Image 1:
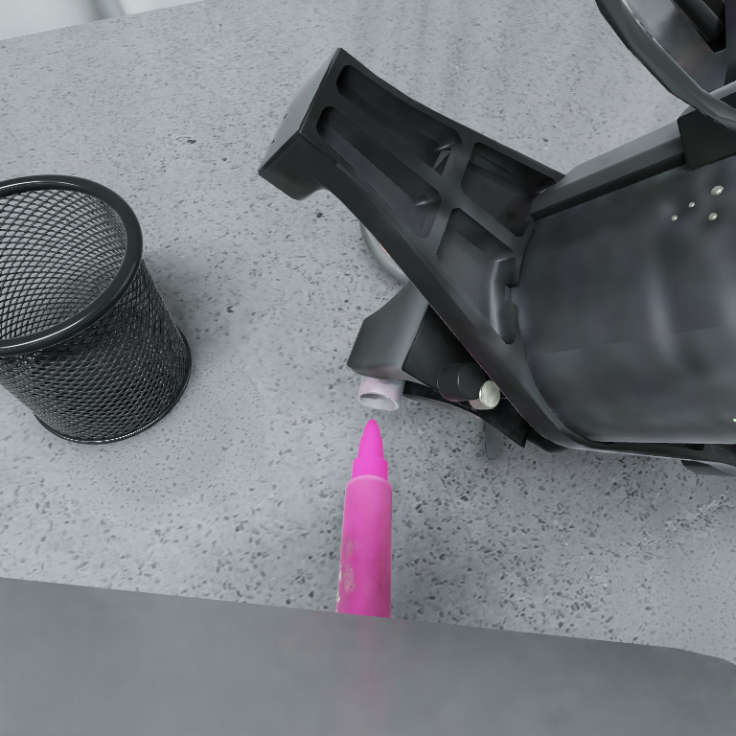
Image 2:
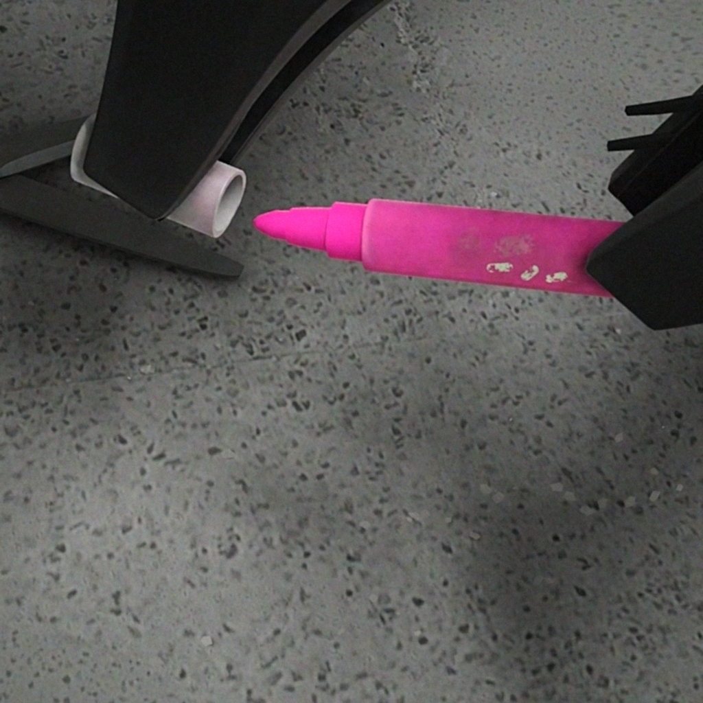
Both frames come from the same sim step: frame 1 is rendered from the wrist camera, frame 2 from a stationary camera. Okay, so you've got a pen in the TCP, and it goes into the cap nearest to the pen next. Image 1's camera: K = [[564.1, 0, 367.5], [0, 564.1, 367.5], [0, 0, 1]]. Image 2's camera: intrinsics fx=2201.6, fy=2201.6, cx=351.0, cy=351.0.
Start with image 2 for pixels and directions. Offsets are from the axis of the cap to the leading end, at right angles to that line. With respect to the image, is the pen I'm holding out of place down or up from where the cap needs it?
down

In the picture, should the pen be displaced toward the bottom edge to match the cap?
No

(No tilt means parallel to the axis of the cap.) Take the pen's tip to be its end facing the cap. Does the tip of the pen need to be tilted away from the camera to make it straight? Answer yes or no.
no

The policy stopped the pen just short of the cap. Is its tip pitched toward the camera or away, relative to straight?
Its tip is pitched away from the camera.

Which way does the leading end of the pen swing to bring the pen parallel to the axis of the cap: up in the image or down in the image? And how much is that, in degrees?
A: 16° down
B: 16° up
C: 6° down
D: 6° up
B

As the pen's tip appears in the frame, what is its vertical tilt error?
Tip tilted down

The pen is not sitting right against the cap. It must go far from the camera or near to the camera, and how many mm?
Near to the camera, by 2 mm.

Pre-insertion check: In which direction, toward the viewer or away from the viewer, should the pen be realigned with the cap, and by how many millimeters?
Toward the viewer, 2 mm
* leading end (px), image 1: (372, 419)
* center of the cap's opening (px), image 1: (377, 401)
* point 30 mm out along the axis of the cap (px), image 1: (356, 484)
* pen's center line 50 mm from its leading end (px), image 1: (365, 564)
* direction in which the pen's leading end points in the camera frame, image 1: [0.04, -0.78, 0.62]
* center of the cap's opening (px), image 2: (229, 202)
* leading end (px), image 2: (254, 222)
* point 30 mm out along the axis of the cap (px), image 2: (359, 256)
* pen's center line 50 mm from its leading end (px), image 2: (490, 246)
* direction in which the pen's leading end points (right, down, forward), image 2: [-0.96, -0.11, 0.25]
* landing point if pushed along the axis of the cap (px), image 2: (227, 211)
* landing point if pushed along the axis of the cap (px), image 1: (376, 404)

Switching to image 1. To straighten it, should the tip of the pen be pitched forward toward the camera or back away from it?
The tip should be pitched forward toward the camera.

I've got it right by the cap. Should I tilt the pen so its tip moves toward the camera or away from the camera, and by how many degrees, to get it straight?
Tip toward the camera, 13°
